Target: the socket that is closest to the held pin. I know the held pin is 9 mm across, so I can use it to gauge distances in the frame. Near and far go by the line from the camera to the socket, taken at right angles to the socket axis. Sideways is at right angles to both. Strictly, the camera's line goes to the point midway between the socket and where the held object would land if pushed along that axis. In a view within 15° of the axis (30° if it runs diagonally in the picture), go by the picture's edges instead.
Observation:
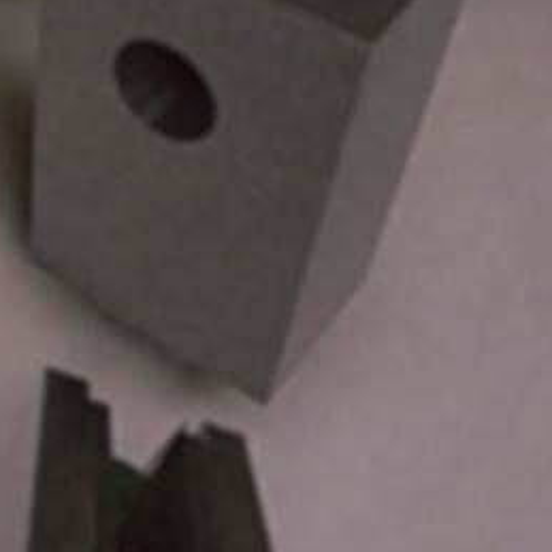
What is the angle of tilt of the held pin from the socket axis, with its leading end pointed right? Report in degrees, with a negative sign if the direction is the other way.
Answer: 0.3

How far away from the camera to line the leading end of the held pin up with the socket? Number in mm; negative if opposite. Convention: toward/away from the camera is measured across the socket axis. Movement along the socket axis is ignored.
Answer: -7.6

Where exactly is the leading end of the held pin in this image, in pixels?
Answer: (189, 421)

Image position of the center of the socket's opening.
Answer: (164, 91)

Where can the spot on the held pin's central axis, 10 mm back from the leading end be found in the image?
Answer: (129, 492)

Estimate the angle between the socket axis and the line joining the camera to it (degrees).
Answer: 51.6°

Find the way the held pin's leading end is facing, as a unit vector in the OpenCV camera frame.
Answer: [0.61, -0.63, 0.48]

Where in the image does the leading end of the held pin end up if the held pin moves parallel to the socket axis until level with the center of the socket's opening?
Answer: (306, 278)

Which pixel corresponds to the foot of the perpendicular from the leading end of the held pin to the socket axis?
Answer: (31, 224)
